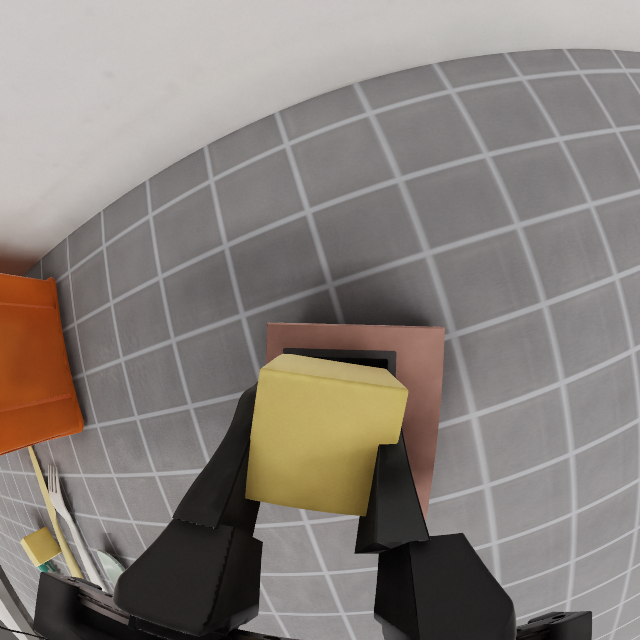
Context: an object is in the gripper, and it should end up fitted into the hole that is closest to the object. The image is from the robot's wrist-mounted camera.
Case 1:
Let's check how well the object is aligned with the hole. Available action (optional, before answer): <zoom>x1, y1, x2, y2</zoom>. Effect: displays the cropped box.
<zoom>220, 340, 450, 570</zoom>
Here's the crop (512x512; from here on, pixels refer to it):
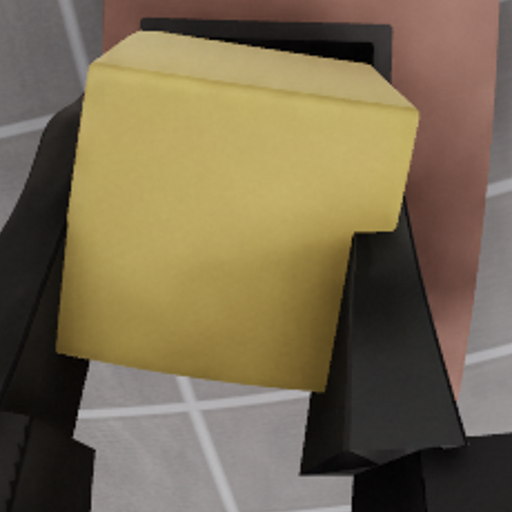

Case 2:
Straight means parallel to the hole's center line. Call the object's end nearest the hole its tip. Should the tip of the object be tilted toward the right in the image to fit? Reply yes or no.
yes

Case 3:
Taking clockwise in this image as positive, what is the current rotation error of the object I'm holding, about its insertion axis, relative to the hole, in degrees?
+8°

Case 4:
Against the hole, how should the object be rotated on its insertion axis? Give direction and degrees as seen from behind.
Anticlockwise 8°

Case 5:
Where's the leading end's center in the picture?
(235, 159)

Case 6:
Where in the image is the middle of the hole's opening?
(257, 148)

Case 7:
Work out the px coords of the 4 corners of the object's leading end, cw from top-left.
(139, 24), (371, 64), (326, 281), (106, 243)

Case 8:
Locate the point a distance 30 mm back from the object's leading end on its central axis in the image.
(227, 230)

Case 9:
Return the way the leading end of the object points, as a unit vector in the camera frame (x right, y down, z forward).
[0.05, 0.01, 1.00]

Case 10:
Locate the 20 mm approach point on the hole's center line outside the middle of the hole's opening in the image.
(228, 182)

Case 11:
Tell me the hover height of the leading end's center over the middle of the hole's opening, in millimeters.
9 mm
